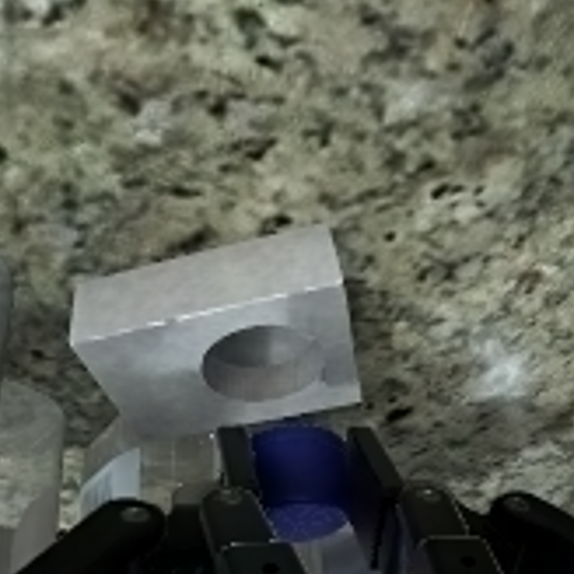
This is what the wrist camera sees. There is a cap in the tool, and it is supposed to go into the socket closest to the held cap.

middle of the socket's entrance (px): (263, 366)
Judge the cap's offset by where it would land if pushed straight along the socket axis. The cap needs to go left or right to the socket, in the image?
Left
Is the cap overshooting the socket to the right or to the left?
right
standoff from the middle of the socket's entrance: 27 mm
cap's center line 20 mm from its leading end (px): (296, 518)
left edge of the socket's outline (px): (201, 374)
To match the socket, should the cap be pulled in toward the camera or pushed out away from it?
Pulled in
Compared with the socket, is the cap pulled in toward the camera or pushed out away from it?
Pushed out
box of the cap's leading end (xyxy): [235, 420, 346, 477]
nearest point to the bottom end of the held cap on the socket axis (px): (272, 446)
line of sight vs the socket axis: 53°
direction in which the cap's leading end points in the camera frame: [0.03, -0.80, 0.61]
